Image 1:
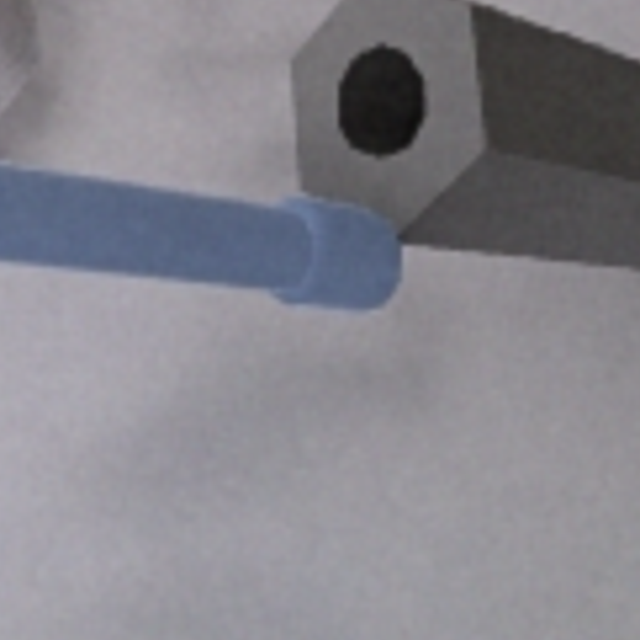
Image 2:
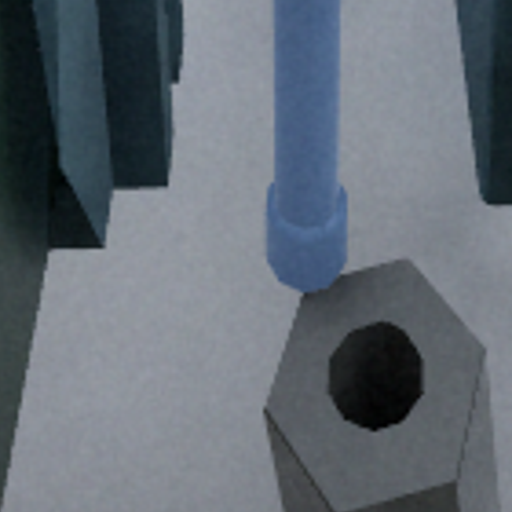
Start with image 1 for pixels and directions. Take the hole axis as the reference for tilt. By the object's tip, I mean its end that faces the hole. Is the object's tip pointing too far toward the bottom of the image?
Yes

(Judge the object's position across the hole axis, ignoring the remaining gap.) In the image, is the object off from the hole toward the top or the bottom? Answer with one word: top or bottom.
bottom

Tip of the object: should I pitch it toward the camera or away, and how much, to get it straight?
Away, 5°

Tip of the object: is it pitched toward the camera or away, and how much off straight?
Toward, 5°

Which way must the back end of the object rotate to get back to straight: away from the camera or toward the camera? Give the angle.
Toward the camera, 5°
